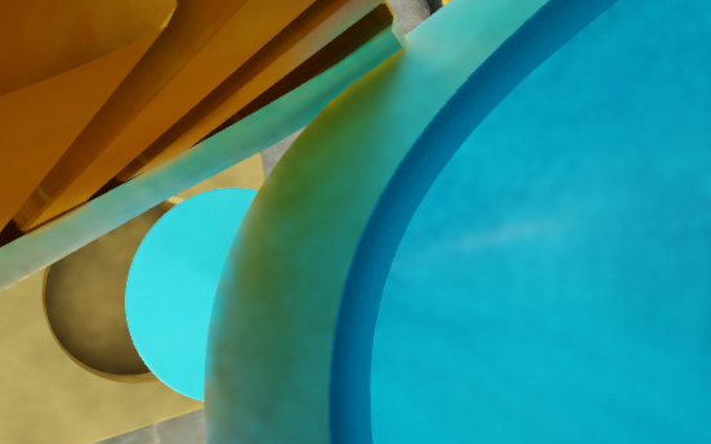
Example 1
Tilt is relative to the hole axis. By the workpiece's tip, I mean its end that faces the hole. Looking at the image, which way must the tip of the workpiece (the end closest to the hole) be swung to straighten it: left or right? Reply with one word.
left
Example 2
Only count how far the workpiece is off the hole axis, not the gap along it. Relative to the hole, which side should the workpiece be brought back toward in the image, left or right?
Left
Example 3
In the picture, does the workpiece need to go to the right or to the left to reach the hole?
It needs to go to the left.
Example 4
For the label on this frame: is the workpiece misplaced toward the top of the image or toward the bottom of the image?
Bottom
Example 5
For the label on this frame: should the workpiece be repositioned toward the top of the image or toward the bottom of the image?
Top
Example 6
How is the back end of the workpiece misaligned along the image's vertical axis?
Tilted down
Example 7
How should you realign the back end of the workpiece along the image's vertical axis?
Tilt it up
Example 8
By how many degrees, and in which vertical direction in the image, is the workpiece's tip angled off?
7.3° up
